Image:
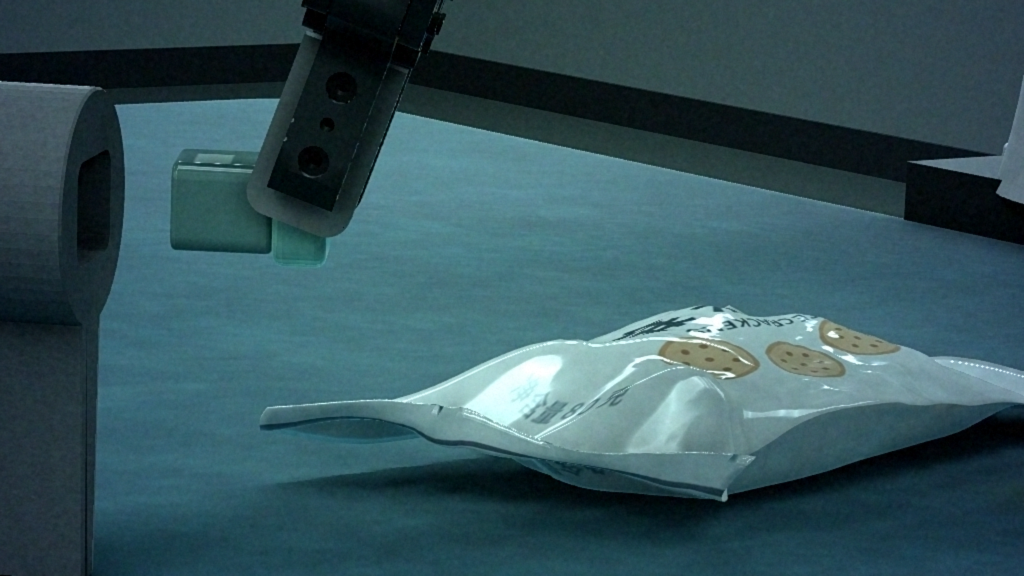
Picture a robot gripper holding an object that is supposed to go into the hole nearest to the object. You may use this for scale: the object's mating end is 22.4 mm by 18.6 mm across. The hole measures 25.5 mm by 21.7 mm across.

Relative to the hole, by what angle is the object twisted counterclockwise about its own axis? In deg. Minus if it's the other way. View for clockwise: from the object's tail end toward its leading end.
0

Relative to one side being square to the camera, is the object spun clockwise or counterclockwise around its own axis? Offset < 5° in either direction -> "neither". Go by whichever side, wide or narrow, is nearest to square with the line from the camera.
Counterclockwise

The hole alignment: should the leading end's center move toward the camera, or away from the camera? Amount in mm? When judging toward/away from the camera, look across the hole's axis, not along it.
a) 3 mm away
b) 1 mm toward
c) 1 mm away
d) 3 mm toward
b

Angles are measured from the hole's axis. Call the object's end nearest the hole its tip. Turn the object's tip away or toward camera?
away

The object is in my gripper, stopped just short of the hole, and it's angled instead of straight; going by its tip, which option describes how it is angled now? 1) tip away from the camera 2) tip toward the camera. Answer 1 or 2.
2
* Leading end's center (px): [175, 198]
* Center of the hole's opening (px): [94, 207]
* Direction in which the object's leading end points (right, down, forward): [-1.00, -0.05, 0.01]
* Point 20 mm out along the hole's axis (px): [188, 213]
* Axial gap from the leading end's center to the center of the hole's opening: 17 mm
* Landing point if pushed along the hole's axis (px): [96, 193]
